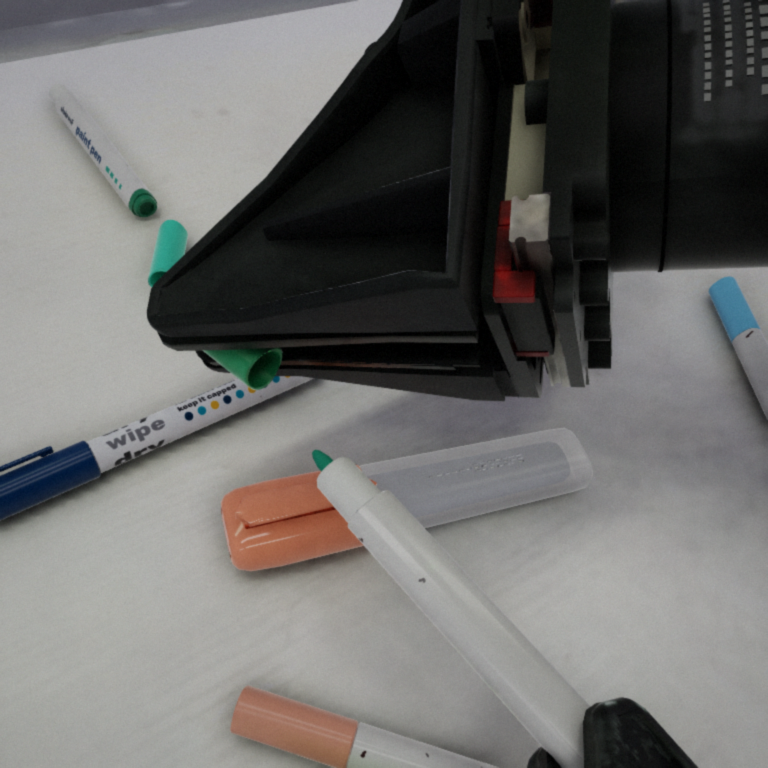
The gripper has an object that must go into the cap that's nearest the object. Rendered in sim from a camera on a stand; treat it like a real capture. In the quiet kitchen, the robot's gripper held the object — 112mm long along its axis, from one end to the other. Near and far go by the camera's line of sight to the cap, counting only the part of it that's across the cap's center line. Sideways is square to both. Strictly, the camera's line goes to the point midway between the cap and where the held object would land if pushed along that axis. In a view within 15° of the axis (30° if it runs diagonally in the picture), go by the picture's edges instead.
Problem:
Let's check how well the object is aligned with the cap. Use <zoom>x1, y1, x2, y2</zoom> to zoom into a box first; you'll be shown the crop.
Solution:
<zoom>190, 320, 470, 600</zoom>
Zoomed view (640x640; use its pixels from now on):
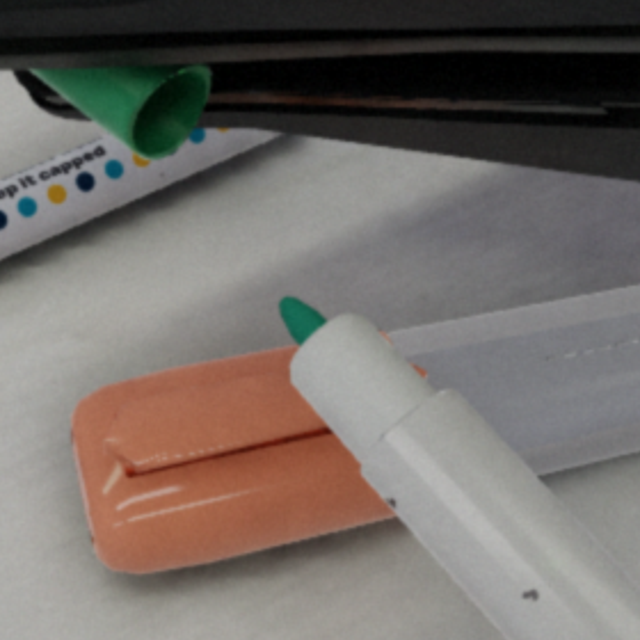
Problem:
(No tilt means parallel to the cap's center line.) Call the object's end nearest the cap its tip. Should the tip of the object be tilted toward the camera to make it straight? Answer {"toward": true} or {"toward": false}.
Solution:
{"toward": false}
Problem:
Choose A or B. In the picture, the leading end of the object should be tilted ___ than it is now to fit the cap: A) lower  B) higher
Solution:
A
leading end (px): [282, 299]
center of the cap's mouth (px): [170, 113]
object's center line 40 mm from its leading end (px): [565, 611]
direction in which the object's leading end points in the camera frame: [-0.66, -0.66, 0.35]
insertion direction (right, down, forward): [-0.74, -0.53, 0.41]
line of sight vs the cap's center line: 58 degrees
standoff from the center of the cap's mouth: 23 mm
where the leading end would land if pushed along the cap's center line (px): [125, 173]
